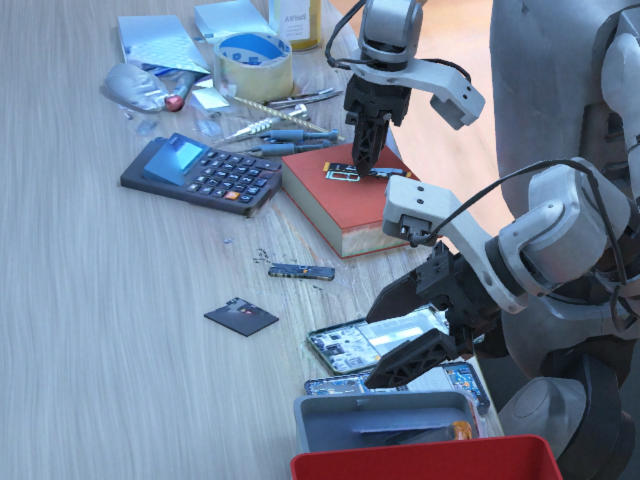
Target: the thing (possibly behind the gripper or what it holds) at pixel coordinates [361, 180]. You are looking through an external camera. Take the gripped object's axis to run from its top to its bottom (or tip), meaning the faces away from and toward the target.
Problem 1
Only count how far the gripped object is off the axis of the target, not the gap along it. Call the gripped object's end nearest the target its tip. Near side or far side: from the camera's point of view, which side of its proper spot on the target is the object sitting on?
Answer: Far side
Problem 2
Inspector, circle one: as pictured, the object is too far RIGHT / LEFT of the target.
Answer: Right
